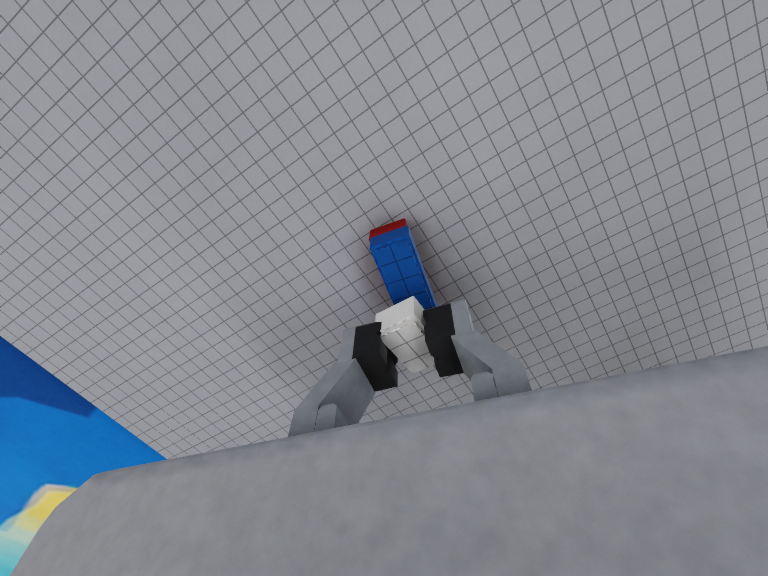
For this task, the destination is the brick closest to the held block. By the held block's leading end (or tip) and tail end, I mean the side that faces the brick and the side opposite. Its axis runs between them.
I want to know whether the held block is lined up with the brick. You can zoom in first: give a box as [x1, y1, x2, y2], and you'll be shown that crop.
[310, 190, 500, 380]
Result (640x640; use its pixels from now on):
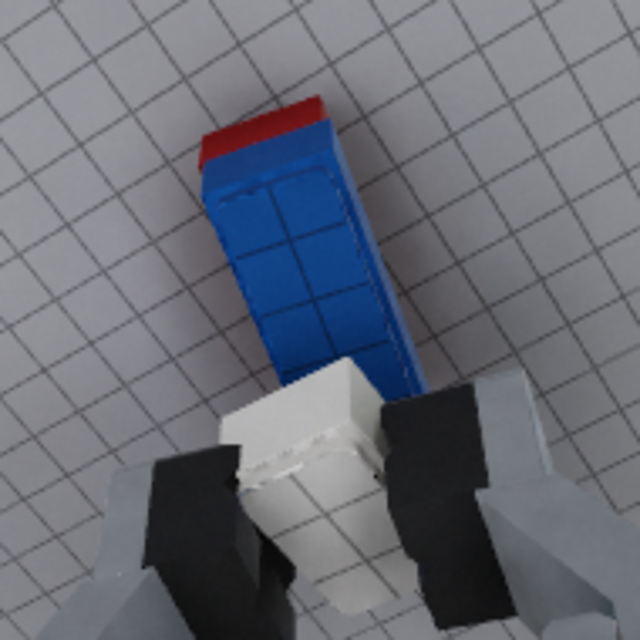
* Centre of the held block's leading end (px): [343, 459]
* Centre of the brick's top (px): [336, 357]
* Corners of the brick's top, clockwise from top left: [209, 206], [328, 166], [450, 490], [343, 521]
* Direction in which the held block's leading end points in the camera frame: [0.03, -0.61, 0.79]
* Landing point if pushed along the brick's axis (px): [338, 380]
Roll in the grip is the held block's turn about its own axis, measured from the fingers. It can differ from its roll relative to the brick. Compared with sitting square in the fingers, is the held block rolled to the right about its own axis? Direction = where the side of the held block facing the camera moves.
No
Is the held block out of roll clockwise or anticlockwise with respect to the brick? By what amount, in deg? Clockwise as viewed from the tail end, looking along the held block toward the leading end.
Anticlockwise, 13°
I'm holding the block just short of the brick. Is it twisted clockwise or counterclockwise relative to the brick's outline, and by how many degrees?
Counterclockwise, 13 degrees.
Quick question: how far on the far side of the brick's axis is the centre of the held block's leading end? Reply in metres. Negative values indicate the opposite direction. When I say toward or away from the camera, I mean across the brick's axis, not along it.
0.003
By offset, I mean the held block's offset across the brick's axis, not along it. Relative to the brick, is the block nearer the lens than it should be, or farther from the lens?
Farther
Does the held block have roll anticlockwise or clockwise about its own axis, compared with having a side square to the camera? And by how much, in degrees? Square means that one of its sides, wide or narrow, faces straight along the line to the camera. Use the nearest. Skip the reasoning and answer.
Anticlockwise, 30°
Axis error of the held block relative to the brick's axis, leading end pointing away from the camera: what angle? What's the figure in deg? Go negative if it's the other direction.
-8
